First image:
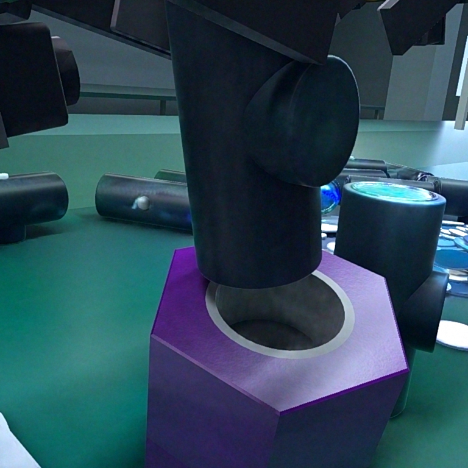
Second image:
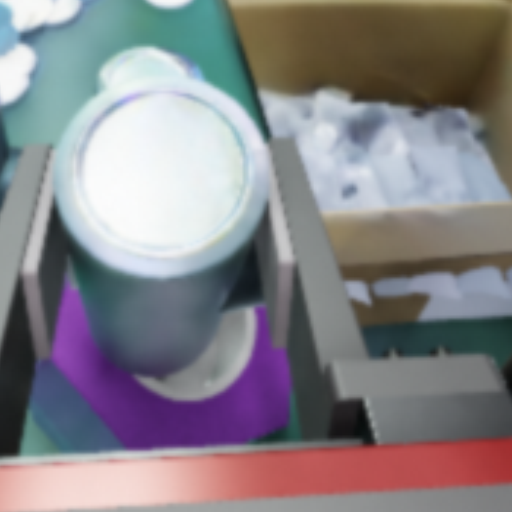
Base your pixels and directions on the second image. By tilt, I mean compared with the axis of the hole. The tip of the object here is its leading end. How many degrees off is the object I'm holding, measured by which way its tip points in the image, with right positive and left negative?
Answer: 14°
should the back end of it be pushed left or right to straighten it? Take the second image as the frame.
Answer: right
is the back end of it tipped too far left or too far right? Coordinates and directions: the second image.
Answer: left
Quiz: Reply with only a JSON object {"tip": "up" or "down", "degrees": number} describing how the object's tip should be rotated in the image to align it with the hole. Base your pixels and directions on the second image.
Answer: {"tip": "down", "degrees": 3}
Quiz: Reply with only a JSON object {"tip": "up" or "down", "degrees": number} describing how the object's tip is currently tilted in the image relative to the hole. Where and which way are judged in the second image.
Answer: {"tip": "up", "degrees": 3}
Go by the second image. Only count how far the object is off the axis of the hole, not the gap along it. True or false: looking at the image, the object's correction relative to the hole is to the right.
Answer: True
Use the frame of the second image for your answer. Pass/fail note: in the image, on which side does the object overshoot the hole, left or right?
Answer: Left
